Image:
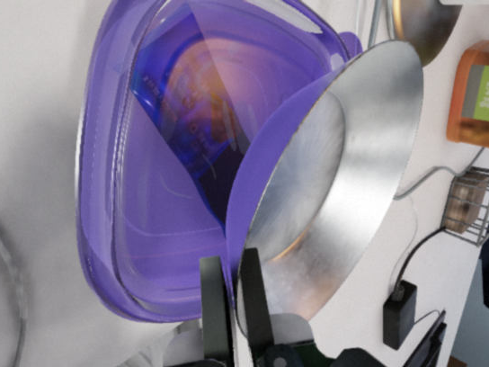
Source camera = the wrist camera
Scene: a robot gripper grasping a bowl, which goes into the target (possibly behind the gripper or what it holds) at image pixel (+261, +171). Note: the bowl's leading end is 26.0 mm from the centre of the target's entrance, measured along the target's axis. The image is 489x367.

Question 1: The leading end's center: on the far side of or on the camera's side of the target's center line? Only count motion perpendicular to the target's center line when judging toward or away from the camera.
camera's side

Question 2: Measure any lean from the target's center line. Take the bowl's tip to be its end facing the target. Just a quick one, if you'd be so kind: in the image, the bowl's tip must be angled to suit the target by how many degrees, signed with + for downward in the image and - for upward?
+7°

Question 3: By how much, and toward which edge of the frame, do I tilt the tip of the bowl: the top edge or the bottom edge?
7° toward the bottom edge

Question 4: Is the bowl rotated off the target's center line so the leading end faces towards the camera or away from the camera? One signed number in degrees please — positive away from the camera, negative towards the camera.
-7

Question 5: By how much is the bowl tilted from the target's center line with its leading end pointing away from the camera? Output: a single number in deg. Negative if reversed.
-7
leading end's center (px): [292, 181]
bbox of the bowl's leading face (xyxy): [223, 83, 345, 266]
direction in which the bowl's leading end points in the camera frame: [-0.77, -0.44, 0.46]
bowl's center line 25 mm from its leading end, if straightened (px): [338, 197]
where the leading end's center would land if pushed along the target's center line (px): [252, 167]
